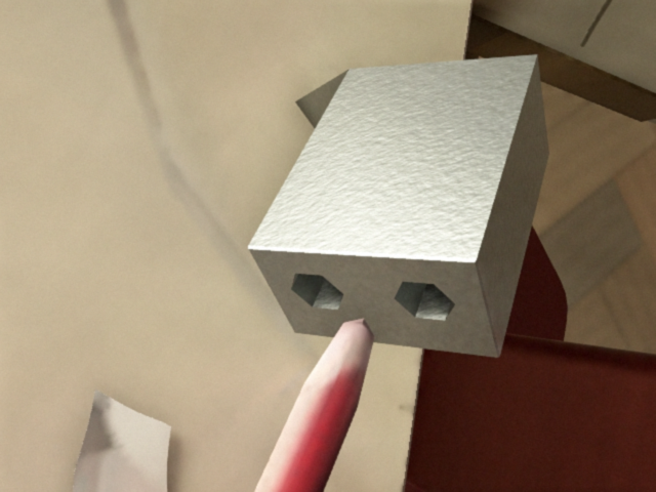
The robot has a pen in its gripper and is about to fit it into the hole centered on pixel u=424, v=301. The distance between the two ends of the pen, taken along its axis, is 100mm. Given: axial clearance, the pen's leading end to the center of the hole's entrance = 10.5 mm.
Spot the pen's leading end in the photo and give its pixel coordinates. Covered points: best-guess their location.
[364, 318]
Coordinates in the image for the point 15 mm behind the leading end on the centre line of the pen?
[328, 401]
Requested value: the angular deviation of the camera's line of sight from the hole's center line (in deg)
55 degrees
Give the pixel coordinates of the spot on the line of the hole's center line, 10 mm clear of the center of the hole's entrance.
[407, 349]
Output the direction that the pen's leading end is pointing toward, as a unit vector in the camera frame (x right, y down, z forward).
[0.38, -0.75, 0.54]
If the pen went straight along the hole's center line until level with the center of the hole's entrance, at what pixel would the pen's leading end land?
[384, 268]
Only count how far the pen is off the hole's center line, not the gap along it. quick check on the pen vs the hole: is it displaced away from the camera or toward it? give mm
toward the camera, 5 mm
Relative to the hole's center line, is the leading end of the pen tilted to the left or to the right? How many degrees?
right, 1 degree
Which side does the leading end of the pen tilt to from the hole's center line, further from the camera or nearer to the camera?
nearer
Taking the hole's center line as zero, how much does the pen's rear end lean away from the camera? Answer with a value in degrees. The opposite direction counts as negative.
3
